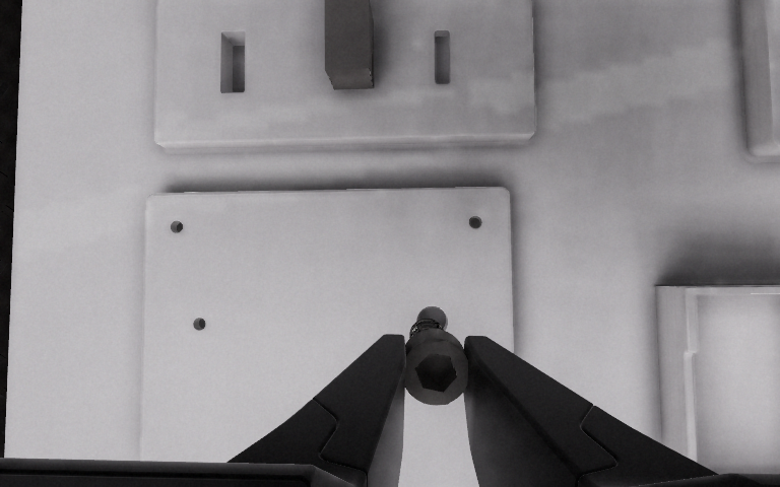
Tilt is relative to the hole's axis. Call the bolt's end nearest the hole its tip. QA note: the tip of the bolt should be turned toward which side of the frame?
Right
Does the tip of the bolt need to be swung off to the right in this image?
Yes.
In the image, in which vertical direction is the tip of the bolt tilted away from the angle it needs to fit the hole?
Up
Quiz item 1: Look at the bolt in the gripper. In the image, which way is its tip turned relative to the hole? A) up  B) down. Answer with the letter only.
A
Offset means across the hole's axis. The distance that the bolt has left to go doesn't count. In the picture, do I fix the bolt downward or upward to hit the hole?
Fix it upward in the picture.
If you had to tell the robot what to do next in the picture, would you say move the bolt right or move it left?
I'd say move it right.
